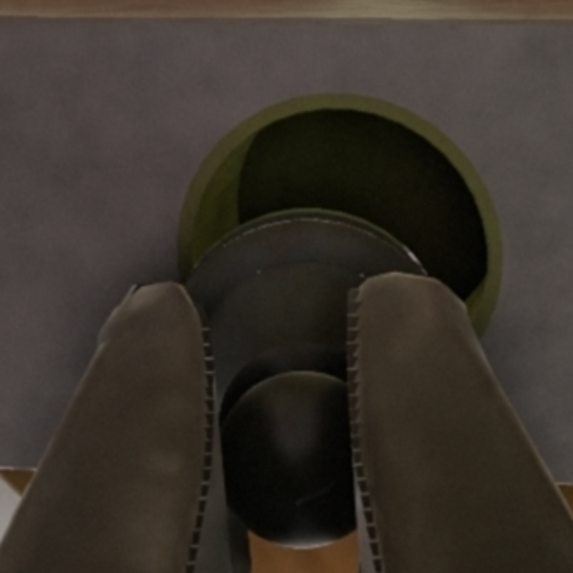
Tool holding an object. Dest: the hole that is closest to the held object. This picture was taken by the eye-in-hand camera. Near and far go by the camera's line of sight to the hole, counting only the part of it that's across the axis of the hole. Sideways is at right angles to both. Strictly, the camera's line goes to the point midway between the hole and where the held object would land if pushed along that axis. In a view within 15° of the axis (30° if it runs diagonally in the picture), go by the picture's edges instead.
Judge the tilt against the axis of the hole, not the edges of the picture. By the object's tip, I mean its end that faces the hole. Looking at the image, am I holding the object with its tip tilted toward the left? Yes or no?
Yes
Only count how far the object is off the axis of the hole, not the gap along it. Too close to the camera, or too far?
Too far.
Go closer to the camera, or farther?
Closer.
